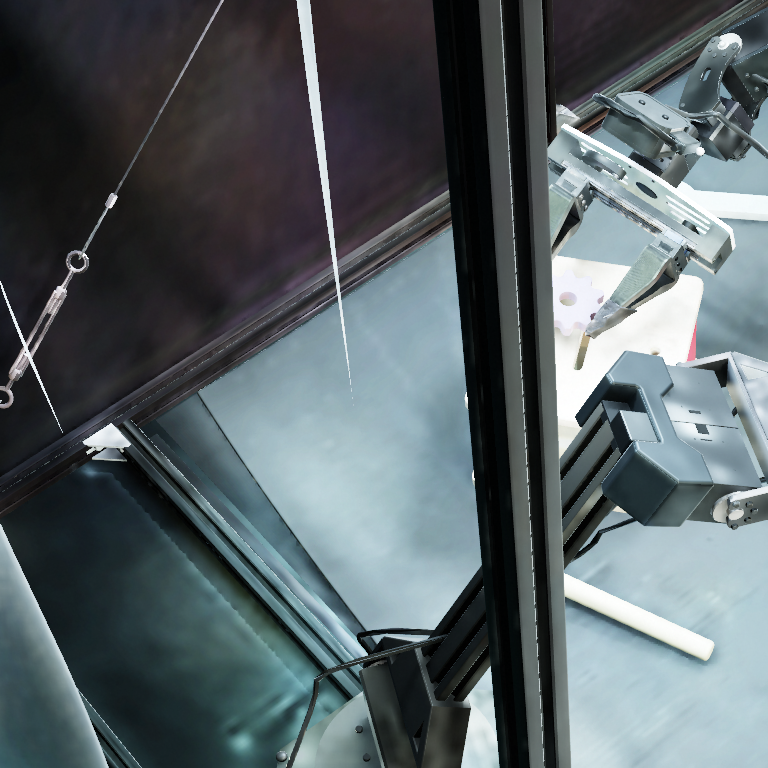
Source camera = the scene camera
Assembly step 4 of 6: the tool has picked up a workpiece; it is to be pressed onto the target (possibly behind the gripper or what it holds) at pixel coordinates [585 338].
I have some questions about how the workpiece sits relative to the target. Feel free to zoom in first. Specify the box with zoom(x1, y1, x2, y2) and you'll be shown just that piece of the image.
zoom(308, 110, 768, 570)
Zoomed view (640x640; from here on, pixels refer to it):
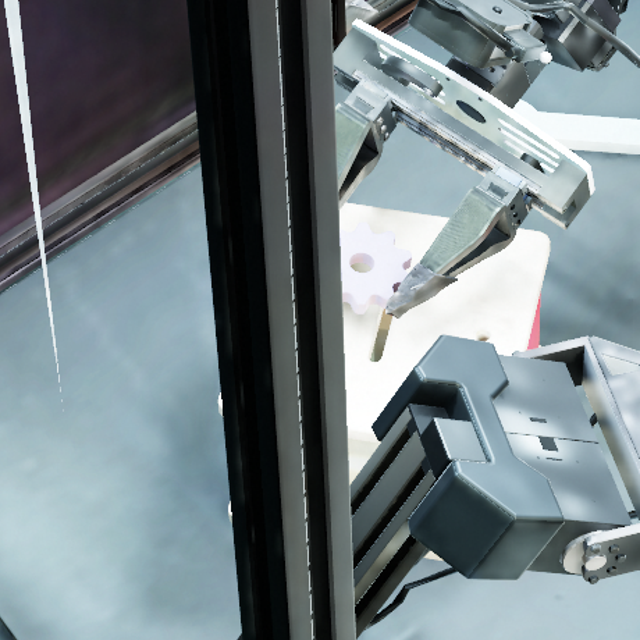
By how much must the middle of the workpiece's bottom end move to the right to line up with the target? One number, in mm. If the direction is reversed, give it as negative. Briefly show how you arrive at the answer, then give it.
Bottom at [360, 272], target at [386, 318]
Gap along the axis ≈ 31.3 mm
Pushed straight on, it lands at [361, 309]
Its miss has a component of 24.4 px to the left
Scale that way ≈ 1.89 px/mm
Offset = 24.4 / 1.89 = 12.9 mm
Answer: 12.9
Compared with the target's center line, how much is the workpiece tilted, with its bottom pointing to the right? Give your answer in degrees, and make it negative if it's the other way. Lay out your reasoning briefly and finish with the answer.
Bottom at [360, 272]
10 mm back along its center line: [362, 261]
If it were straight, that would be at [359, 260]
The difference has a component of 2.1 px to the right
At about 1.92 px/mm, that's 2.1 / 1.92 = 1.1 mm
Its upper end leans asin(1.1 / 10) = 6° that way, so its bottom points to the left
Answer: -6
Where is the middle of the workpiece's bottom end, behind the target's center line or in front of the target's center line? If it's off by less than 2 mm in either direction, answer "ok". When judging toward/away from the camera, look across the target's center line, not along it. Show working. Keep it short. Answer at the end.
Bottom at [360, 272], target at [386, 318]
Gap along the axis ≈ 31.3 mm
Pushed straight on, it lands at [361, 309]
Its miss has a component of 9.4 px away from the viewer
Scale that way ≈ 1.48 px/mm
Offset = 9.4 / 1.48 = 6.4 mm
Answer: behind
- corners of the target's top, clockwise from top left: [280, 191], [552, 232], [499, 453], [215, 407]
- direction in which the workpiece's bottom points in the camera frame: [-0.03, 0.58, 0.81]
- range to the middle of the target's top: 181.0 cm
